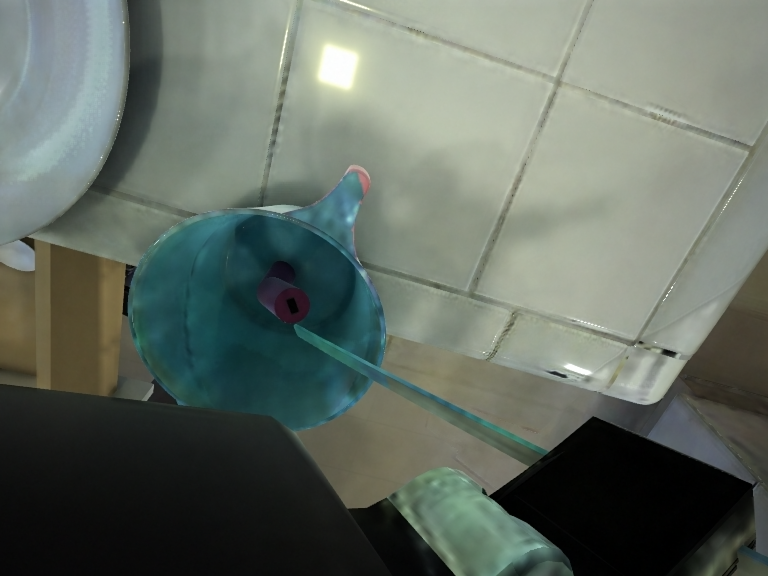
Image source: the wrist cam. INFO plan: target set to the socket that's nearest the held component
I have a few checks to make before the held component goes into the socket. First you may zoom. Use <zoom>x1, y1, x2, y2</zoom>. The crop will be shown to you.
<zoom>250, 250, 350, 350</zoom>
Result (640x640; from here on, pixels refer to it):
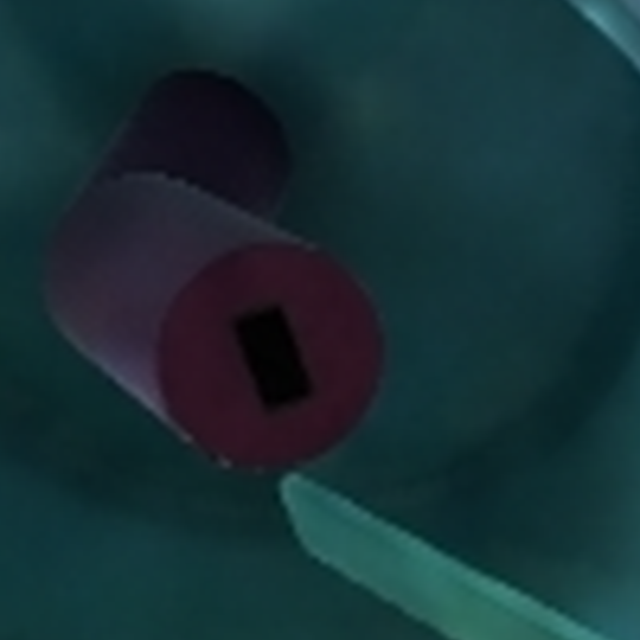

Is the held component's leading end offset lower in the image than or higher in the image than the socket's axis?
Lower

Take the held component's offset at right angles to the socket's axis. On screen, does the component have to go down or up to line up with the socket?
Up
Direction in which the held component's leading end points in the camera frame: [-0.53, -0.11, 0.84]
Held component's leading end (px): (298, 510)
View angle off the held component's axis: 24 deg
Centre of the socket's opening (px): (273, 357)
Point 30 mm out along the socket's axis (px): (426, 458)
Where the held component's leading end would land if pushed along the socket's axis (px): (264, 482)

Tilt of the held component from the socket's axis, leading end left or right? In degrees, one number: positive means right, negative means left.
-6

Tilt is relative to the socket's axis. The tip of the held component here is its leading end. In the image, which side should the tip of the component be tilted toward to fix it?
Right

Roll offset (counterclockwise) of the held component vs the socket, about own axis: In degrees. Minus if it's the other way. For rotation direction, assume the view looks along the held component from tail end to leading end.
1

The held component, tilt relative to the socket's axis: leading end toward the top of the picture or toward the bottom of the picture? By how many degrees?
Down, 1 deg

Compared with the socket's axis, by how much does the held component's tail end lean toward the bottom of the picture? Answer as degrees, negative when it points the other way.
-1
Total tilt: 6 deg
